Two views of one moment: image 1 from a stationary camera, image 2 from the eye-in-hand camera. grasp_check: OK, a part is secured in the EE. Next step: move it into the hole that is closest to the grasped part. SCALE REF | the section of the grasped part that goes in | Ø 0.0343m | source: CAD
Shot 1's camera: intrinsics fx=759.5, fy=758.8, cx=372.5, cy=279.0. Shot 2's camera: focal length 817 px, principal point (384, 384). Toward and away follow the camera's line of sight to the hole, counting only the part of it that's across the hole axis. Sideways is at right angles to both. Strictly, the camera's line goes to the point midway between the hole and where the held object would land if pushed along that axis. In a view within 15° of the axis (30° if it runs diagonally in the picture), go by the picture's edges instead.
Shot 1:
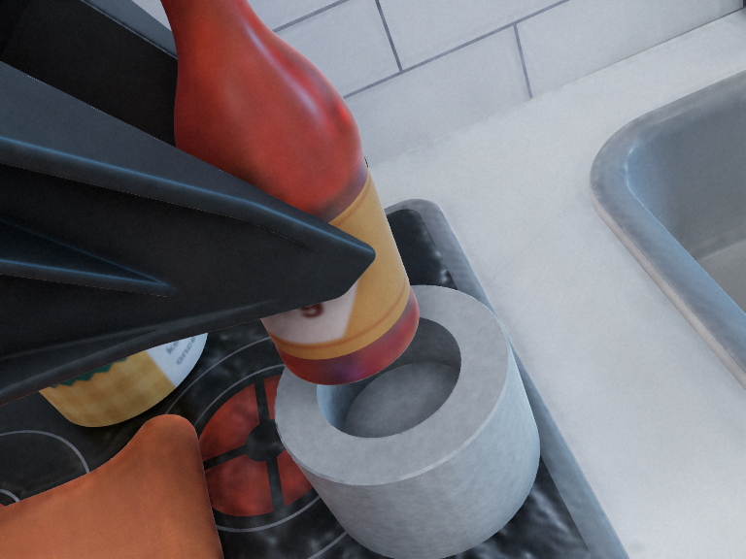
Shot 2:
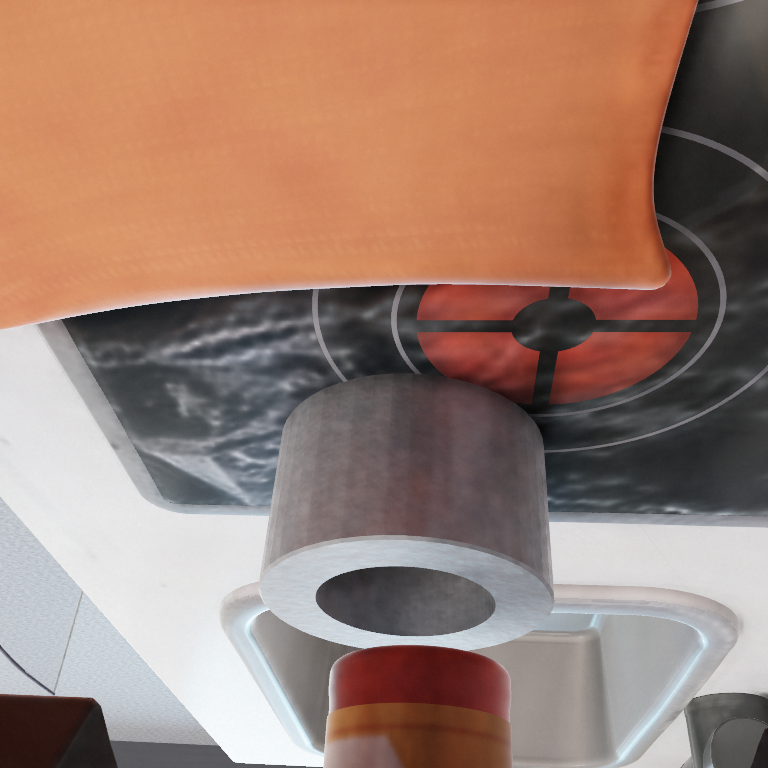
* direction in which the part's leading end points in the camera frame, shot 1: [0.28, 0.71, 0.64]
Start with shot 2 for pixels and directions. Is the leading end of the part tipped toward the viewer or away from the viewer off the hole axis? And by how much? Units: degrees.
toward, 2.8°
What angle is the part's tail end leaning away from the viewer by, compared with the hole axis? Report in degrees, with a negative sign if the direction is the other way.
2.8
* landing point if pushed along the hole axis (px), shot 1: (370, 368)
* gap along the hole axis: 13.7 mm
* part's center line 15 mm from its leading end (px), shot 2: (418, 750)
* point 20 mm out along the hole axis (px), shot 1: (359, 319)
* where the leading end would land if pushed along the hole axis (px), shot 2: (422, 598)
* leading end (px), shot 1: (351, 332)
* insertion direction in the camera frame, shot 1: [0.33, 0.69, 0.64]
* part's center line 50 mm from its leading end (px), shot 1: (274, 161)
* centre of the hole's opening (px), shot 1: (387, 373)
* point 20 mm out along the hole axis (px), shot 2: (400, 704)
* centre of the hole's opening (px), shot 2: (405, 604)
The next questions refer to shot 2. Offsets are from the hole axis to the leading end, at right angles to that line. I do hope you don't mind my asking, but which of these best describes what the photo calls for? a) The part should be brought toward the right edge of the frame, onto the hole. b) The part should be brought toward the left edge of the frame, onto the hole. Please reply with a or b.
b
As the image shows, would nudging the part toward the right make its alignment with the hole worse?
Yes
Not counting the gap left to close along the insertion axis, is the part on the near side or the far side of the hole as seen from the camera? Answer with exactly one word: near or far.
near
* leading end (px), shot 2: (420, 666)
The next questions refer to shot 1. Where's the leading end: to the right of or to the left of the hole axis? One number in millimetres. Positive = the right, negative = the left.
-3.2
